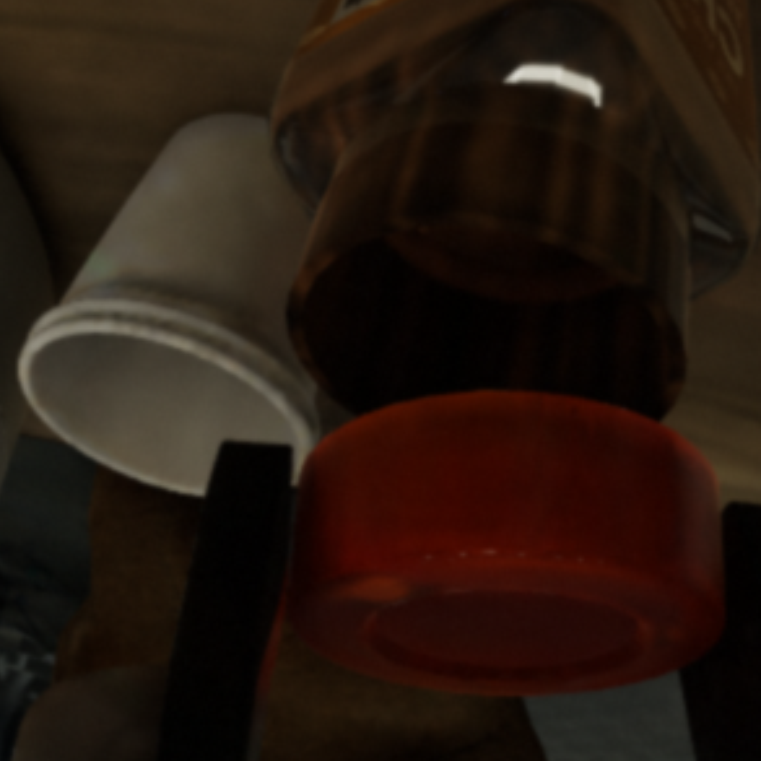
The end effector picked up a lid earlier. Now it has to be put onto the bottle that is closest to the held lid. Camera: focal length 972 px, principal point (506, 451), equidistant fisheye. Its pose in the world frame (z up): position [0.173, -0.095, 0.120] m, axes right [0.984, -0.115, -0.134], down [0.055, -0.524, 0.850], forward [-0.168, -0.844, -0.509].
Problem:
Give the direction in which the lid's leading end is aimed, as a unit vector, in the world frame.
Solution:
[-0.11, 0.04, -0.99]
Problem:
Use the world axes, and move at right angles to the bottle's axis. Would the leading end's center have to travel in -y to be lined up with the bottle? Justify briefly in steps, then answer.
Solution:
Move right ≈ -4.8 mm, along [0.98, -0.21, 0.00]
Move away from the camera ≈ -18.6 mm, along [-0.21, -0.98, 0.00]
y: -4.8 × -0.21 + -18.6 × -0.98 = 19.2 mm
Answer: No
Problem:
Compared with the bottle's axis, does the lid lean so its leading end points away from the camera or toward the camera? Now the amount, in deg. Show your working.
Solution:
Leading end at (508, 504)
10 mm back along its center line: (507, 592)
If it were straight, that would be at (495, 590)
The difference has a component of 0.7 px away from the camera
At about 3.78 px/mm, that's 0.7 / 3.78 = 0.2 mm
Its back end leans asin(0.2 / 10) = 1° that way, so its leading end points toward the camera
Answer: Toward, 1 degree
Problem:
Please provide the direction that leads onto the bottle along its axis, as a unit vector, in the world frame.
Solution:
[0.00, 0.00, -1.00]
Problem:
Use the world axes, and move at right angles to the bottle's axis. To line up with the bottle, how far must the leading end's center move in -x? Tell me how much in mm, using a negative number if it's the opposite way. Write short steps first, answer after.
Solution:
Move right ≈ -4.8 mm, along [0.98, -0.21, 0.00]
Move away from the camera ≈ -18.6 mm, along [-0.21, -0.98, 0.00]
x: -4.8 × 0.98 + -18.6 × -0.21 = -0.8 mm
Answer: 0.8
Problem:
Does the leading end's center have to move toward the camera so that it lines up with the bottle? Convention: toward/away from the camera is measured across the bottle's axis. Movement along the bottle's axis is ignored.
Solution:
Yes
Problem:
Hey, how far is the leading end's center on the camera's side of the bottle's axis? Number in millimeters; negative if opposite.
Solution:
-18.6
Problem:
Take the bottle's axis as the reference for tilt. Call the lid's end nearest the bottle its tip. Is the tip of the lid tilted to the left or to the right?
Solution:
The tip is tilted to the left.
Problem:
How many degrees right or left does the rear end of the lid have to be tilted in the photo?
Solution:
7° left.
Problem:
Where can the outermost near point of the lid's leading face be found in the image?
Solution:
(533, 389)
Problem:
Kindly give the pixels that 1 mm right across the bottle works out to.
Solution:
10.9
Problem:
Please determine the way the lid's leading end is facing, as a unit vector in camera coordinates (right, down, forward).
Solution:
[0.02, -0.87, 0.49]
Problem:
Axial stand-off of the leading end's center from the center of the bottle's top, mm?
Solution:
4.7 mm
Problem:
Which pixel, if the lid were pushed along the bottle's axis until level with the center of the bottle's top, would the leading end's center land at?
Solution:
(514, 465)
